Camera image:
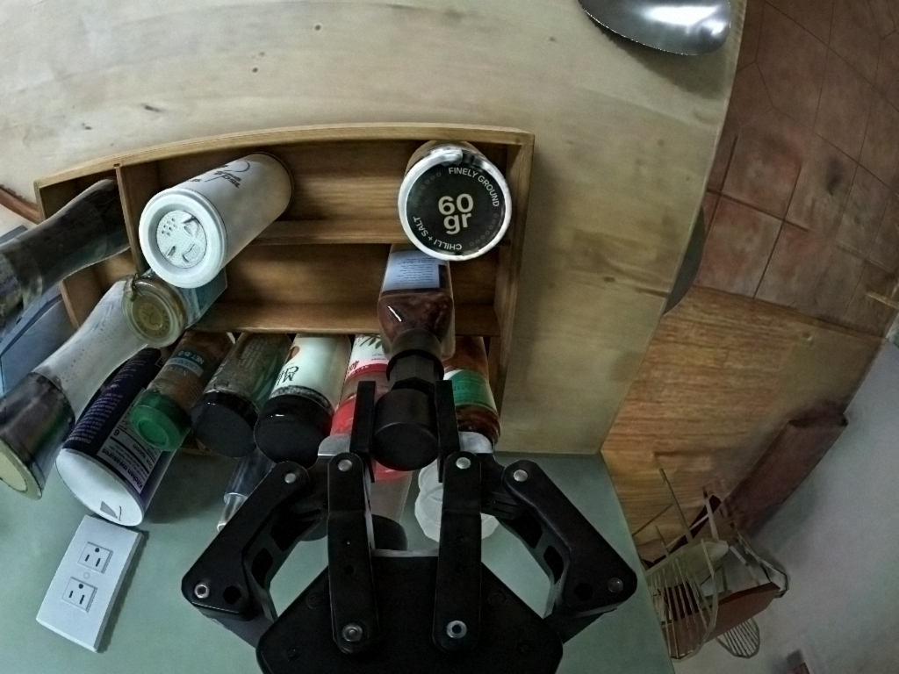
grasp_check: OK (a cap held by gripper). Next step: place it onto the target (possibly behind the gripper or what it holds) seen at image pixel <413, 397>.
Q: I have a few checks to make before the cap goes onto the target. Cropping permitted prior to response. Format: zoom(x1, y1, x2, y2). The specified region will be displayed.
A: zoom(350, 340, 470, 460)
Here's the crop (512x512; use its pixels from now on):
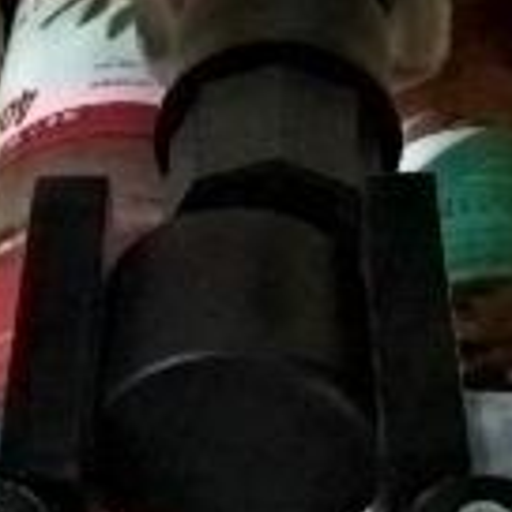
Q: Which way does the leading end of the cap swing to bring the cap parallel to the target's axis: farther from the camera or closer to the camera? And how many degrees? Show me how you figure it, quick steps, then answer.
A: Leading end at [236, 314]
20 mm back along its center line: [236, 463]
If it were straight, that would be at [228, 466]
The difference has a component of 3.2 px closer to the camera
At about 7.73 px/mm, that's 3.2 / 7.73 = 0.4 mm
Its rear end leans asin(0.4 / 20) = 1° that way, so its leading end points farther from the camera
So: Closer, 1°
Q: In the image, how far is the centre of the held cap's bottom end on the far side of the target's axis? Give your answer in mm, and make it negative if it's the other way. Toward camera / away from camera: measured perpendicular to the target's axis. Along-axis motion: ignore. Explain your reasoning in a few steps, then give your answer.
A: Leading end at [236, 314], target at [271, 246]
Gap along the axis ≈ 5.6 mm
Pushed straight on, it lands at [238, 276]
Its miss has a component of 31.5 px farther from the camera
Scale that way ≈ 7.78 px/mm
Offset = 31.5 / 7.78 = 4.0 mm
So: 4.0
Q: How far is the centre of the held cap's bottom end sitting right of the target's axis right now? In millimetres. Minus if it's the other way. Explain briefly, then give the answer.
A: Leading end at [236, 314], target at [271, 246]
Gap along the axis ≈ 5.6 mm
Pushed straight on, it lands at [238, 276]
Its miss has a component of 31.3 px left
Scale that way ≈ 10.33 px/mm
Offset = 31.3 / 10.33 = 3.0 mm
So: -3.0
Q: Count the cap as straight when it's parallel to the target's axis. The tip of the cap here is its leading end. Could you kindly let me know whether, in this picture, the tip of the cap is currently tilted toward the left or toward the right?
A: The tip is tilted toward the left.
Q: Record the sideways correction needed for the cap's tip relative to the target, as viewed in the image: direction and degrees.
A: Right, 2°
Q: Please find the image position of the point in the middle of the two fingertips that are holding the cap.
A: [236, 242]
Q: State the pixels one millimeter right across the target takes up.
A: 10.4
